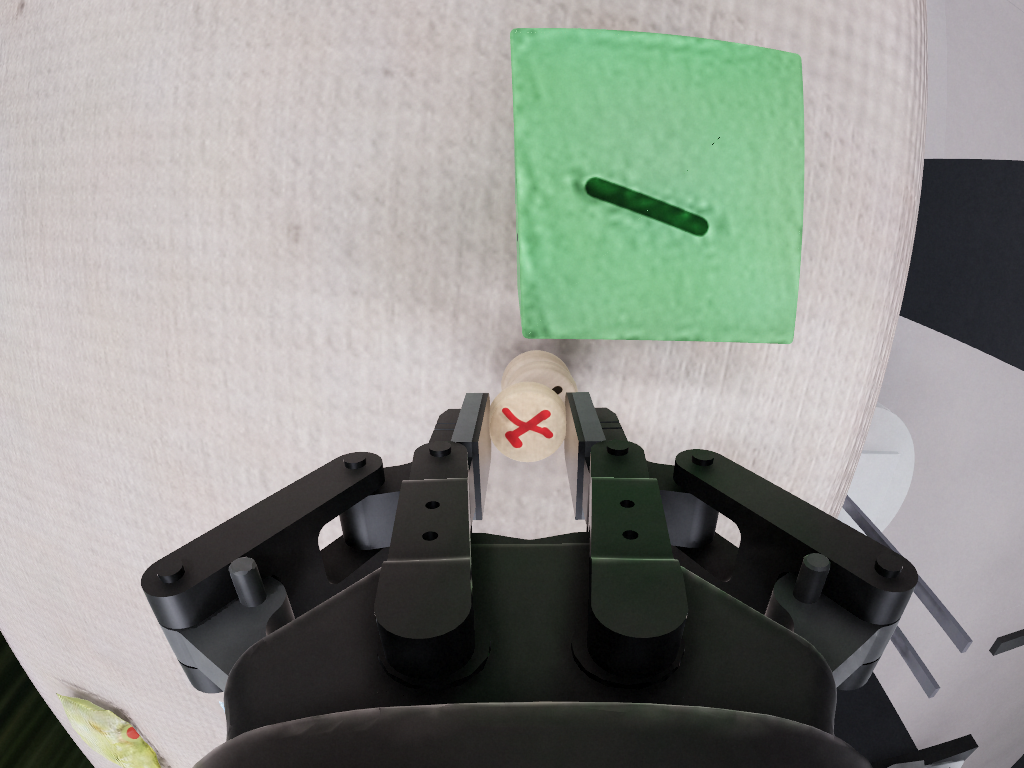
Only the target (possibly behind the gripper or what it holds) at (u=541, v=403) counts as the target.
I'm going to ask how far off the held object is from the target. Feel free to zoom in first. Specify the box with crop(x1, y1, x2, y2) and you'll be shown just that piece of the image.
crop(430, 300, 590, 460)
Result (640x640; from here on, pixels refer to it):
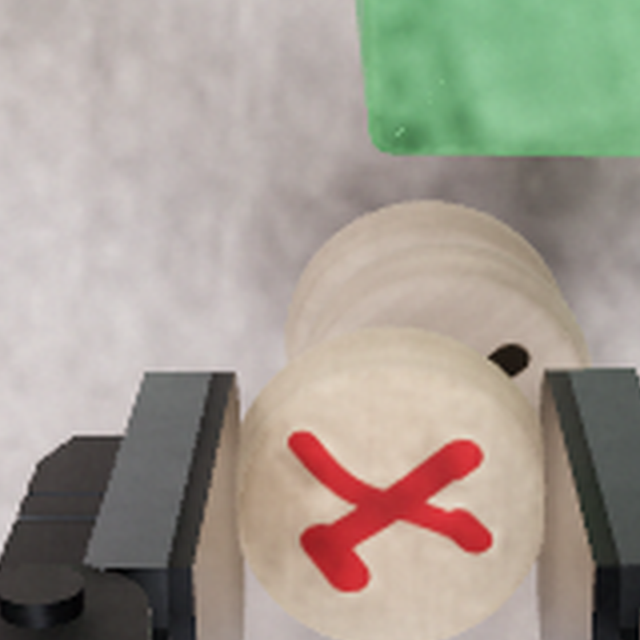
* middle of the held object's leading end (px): (390, 462)
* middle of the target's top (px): (446, 413)
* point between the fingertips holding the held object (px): (393, 527)
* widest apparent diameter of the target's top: 289 px
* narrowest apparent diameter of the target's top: 265 px
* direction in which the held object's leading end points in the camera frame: [0.02, -0.33, 0.94]
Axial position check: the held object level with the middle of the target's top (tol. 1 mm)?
no
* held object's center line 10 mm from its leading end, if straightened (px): (391, 516)
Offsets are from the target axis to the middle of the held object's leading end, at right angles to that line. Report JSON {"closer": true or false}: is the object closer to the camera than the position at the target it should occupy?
{"closer": false}
